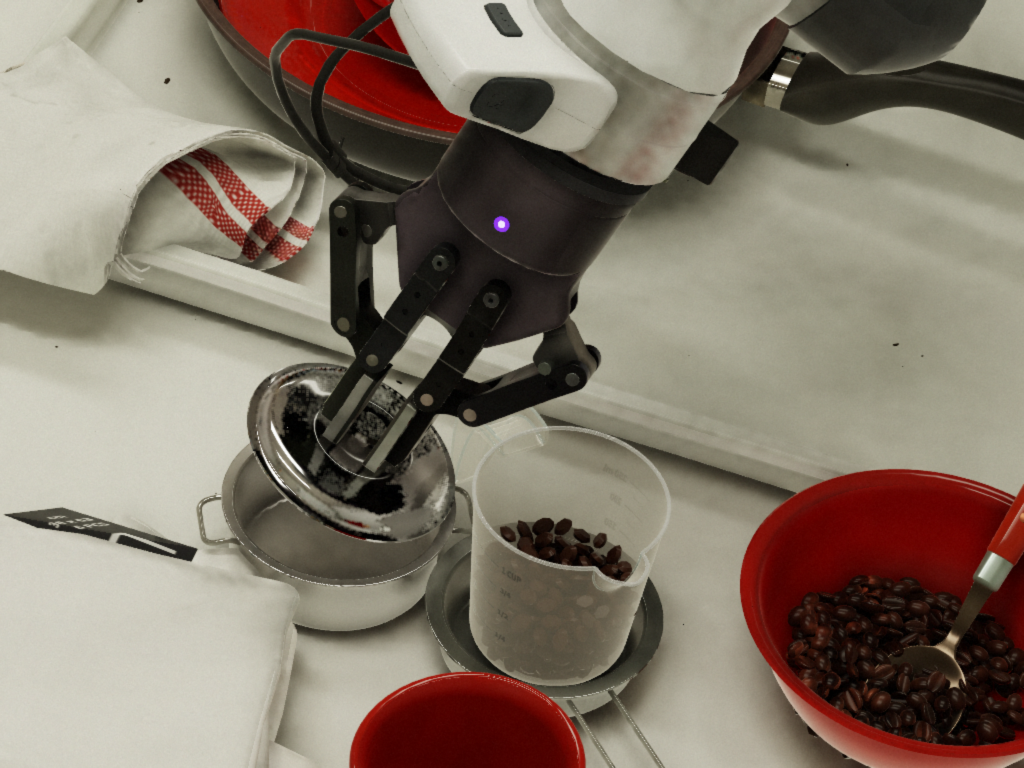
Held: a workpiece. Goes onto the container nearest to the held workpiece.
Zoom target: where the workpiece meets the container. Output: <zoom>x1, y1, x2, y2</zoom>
<zoom>100, 240, 600, 740</zoom>
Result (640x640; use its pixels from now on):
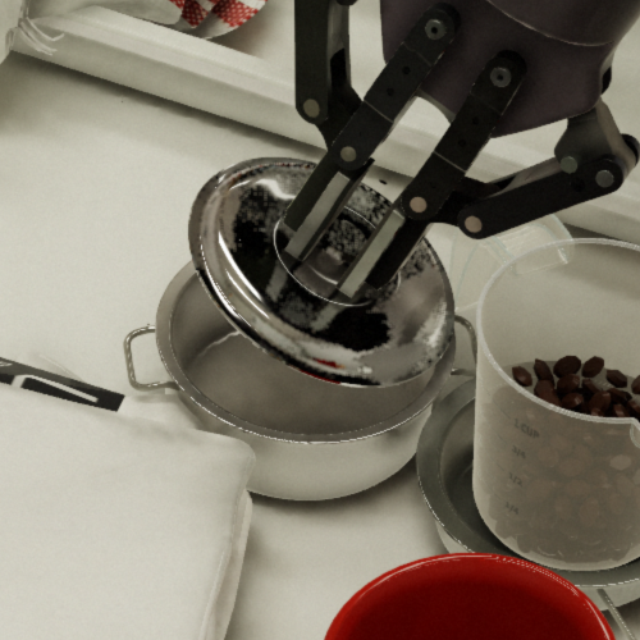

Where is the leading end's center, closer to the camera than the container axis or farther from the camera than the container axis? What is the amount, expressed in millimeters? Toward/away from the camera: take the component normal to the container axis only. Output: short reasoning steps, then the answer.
Leading end at (321, 272), container at (306, 333)
Gap along the axis ≈ 20.8 mm
Pushed straight on, it lands at (316, 316)
Its miss has a component of 18.5 px farther from the camera
Scale that way ≈ 2.13 px/mm
Offset = 18.5 / 2.13 = 8.7 mm
=> farther, 8.7 mm

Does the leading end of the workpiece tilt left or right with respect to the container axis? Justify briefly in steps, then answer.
Leading end at (321, 272)
10 mm back along its center line: (334, 253)
If it were straight, that would be at (324, 250)
The difference has a component of 10.3 px right
At about 3.04 px/mm, that's 10.3 / 3.04 = 3.4 mm
Its top leans asin(3.4 / 10) = 20° that way, so its leading end points left
=> left

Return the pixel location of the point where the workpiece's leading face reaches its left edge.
(187, 219)

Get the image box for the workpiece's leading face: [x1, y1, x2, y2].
[187, 159, 454, 387]

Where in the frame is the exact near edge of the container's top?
(292, 443)

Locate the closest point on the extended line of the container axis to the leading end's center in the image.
(311, 289)
